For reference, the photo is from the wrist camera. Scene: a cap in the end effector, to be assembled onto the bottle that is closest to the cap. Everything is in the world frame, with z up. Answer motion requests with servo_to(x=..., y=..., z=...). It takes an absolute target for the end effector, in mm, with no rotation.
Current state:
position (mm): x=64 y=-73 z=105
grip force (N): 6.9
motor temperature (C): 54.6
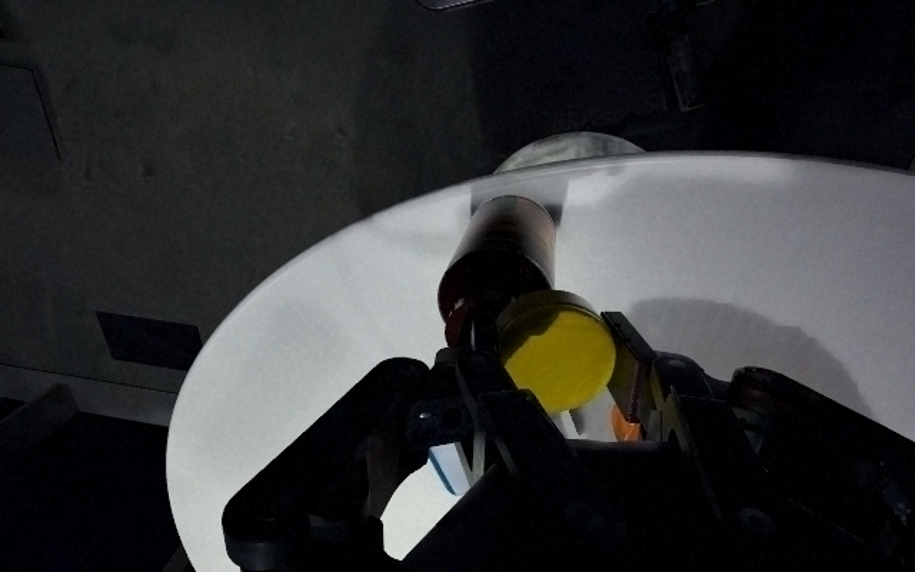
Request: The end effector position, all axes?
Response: x=64 y=-73 z=105
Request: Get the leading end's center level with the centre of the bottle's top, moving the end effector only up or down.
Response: servo_to(x=64, y=-73, z=98)
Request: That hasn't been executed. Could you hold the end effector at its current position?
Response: servo_to(x=64, y=-73, z=105)
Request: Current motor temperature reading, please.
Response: 54.6 C
